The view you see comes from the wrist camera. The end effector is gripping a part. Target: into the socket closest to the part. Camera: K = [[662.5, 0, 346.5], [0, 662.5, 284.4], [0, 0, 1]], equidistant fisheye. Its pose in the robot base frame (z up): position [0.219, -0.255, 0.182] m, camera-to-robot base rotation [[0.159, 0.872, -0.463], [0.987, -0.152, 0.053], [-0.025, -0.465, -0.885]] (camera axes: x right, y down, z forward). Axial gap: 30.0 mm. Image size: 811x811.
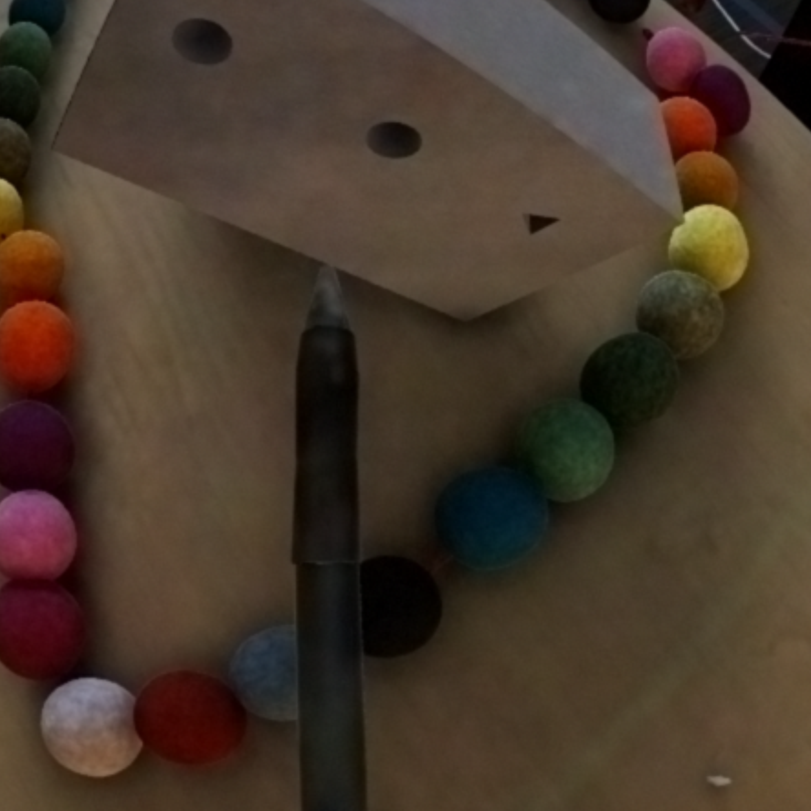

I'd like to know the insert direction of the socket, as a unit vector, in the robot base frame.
[-0.97, 0.26, 0.00]
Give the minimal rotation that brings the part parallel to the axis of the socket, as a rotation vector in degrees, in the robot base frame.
[0, 0, -7]
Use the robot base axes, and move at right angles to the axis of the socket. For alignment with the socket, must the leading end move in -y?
no
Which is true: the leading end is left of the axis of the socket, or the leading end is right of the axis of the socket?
left
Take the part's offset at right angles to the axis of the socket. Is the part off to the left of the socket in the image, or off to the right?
It's off to the left.
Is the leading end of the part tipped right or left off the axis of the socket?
left
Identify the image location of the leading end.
(327, 267)
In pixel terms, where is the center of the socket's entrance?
(393, 140)
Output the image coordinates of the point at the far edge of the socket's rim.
(390, 158)
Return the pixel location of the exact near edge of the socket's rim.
(396, 121)
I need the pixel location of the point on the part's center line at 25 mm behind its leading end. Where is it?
(328, 405)
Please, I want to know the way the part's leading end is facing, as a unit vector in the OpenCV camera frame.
[-0.02, -0.88, 0.47]
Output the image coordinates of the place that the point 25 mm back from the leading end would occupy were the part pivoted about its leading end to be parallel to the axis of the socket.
(309, 405)
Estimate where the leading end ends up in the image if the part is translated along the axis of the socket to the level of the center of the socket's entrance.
(345, 136)
